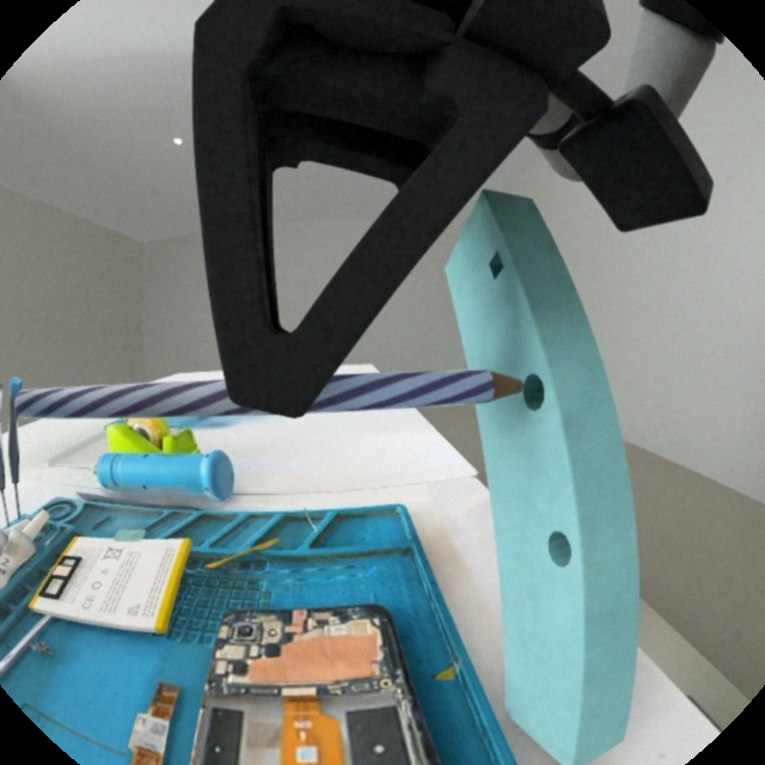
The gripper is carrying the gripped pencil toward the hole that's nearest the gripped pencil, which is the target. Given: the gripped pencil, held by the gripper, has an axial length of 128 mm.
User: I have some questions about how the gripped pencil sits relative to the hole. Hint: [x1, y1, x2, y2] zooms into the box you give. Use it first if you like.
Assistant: [400, 270, 600, 470]
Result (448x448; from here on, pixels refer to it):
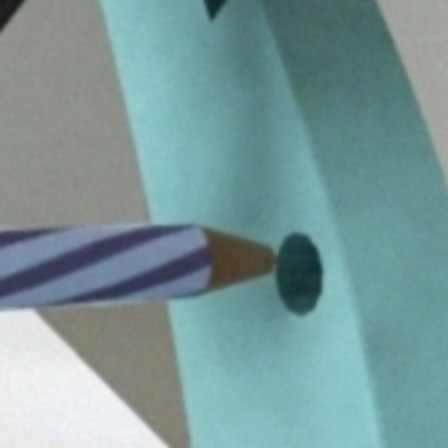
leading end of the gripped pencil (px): (268, 259)
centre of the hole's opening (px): (298, 274)
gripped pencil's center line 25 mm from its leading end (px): (39, 271)
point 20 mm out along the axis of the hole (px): (128, 287)
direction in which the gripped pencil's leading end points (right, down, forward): [0.98, -0.04, 0.18]
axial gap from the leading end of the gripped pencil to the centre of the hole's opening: 4.0 mm
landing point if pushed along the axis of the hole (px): (299, 257)

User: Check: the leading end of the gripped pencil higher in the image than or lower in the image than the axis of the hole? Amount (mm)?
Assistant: higher, 1.8 mm
